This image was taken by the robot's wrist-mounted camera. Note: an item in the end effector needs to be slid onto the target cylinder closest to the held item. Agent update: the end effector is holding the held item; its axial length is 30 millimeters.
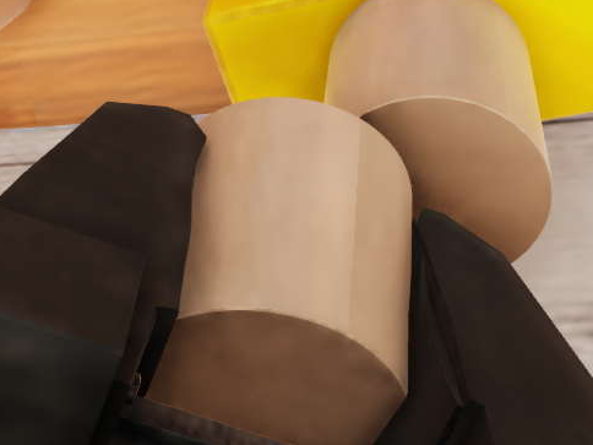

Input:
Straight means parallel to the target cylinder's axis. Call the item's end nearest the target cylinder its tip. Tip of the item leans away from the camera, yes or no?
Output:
No

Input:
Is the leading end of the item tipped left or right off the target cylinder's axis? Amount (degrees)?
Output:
left, 1.1°

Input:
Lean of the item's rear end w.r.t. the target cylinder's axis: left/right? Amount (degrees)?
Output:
right, 1.1°

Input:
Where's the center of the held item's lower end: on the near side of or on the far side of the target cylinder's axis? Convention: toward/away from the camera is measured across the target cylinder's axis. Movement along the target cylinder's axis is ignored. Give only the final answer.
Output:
near side

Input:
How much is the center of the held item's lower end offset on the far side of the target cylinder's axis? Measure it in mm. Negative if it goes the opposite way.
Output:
-1.5

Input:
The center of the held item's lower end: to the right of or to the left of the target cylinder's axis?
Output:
left
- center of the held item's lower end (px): [288, 191]
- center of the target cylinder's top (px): [431, 197]
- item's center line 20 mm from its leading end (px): [270, 326]
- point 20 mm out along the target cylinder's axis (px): [431, 316]
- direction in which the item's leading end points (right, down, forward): [0.10, -0.56, 0.82]
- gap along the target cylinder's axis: 3.5 mm
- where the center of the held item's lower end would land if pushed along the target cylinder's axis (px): [292, 173]
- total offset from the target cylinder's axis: 17.0 mm
